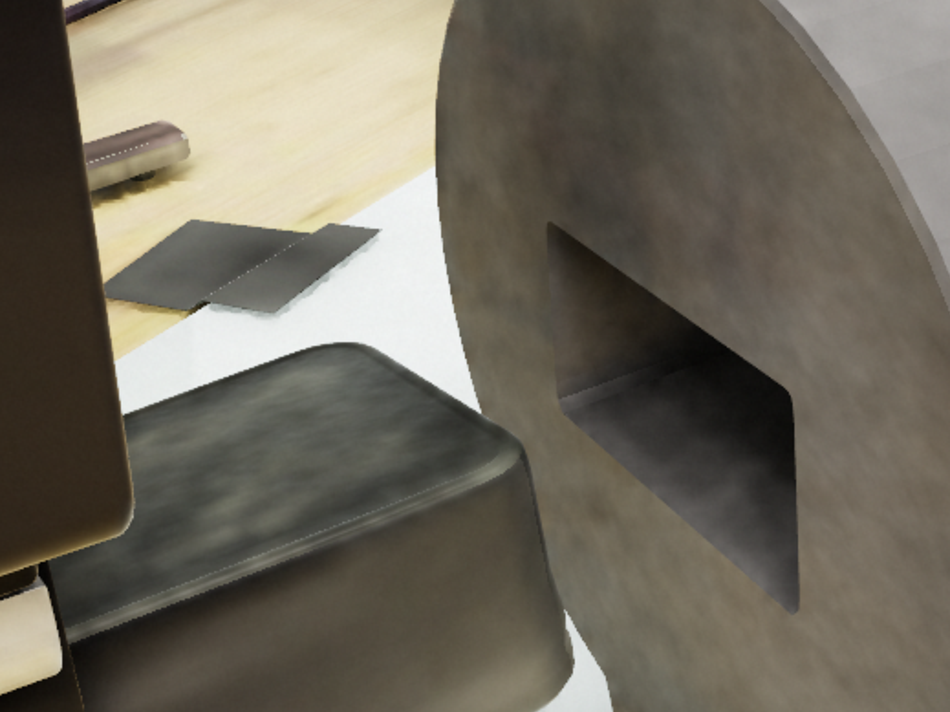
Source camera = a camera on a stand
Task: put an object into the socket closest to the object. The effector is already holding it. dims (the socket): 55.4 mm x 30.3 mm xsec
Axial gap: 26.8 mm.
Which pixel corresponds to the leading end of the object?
x=471, y=490
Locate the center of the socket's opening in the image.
x=661, y=404
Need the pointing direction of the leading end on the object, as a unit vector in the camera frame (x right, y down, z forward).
[0.87, -0.32, 0.38]
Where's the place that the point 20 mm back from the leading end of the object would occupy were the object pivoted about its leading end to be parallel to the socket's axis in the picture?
x=315, y=549
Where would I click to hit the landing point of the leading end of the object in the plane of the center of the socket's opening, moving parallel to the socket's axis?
x=663, y=417
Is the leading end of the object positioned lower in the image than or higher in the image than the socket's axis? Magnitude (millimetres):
2 mm lower
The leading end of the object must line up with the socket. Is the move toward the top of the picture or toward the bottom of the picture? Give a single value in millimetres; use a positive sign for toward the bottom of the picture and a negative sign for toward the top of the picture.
-2
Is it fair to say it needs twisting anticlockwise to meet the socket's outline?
No
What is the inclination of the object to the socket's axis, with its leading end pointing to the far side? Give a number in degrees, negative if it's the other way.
1
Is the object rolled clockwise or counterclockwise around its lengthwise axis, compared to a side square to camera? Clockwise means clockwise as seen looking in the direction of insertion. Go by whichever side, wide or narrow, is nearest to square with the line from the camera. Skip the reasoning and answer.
Clockwise
